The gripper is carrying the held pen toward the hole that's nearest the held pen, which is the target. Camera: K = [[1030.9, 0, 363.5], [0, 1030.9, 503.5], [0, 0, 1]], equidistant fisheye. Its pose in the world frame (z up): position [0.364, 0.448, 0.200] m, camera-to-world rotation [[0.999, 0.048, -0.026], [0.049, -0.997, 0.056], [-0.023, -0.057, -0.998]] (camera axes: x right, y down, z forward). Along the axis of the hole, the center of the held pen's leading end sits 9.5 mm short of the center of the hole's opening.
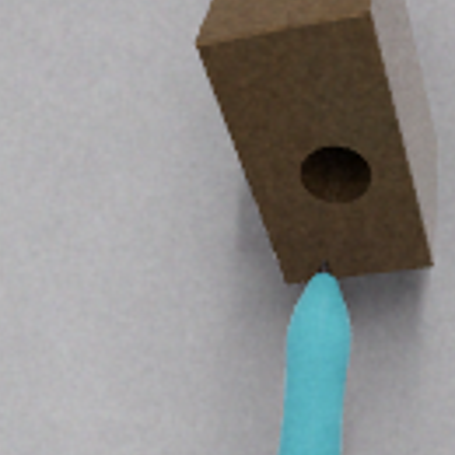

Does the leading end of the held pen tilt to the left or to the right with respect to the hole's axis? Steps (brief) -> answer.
Leading end at (325, 260)
30 mm back along its center line: (312, 410)
If it were straight, that would be at (304, 405)
The difference has a component of 8.9 px to the right
At about 7.3 px/mm, that's 8.9 / 7.3 = 1.2 mm
Its rear end leans asin(1.2 / 30) = 2° that way, so its leading end points to the left
Answer: Left
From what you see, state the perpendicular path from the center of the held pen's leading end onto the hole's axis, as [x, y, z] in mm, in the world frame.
[0.9, 5.1, 8.2]
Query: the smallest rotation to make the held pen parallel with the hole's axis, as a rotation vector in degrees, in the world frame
[-2, -1, -2]
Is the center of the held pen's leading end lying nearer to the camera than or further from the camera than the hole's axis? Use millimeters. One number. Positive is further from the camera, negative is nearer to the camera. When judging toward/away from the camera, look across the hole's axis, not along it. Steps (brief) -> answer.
Leading end at (325, 260), hole at (335, 175)
Gap along the axis ≈ 9.5 mm
Pushed straight in, it lands at (331, 222)
Its miss has a component of 47.3 px further from the camera
Scale that way ≈ 4.88 px/mm
Offset = 47.3 / 4.88 = 9.7 mm
Answer: 9.7
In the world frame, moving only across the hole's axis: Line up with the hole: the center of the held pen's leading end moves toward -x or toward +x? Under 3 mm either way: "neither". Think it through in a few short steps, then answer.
Move to the right ≈ -0.4 mm, along [0.99, -0.08, -0.10]
Move further from the camera ≈ -9.7 mm, along [-0.13, -0.52, -0.84]
x: -0.4 × 0.99 + -9.7 × -0.13 = 0.9 mm
Answer: neither
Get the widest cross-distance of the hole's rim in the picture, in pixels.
72
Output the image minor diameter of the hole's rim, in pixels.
56
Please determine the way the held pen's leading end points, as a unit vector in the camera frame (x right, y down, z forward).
[0.03, -0.83, 0.55]
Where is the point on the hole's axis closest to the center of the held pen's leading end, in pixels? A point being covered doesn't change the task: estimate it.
(330, 212)
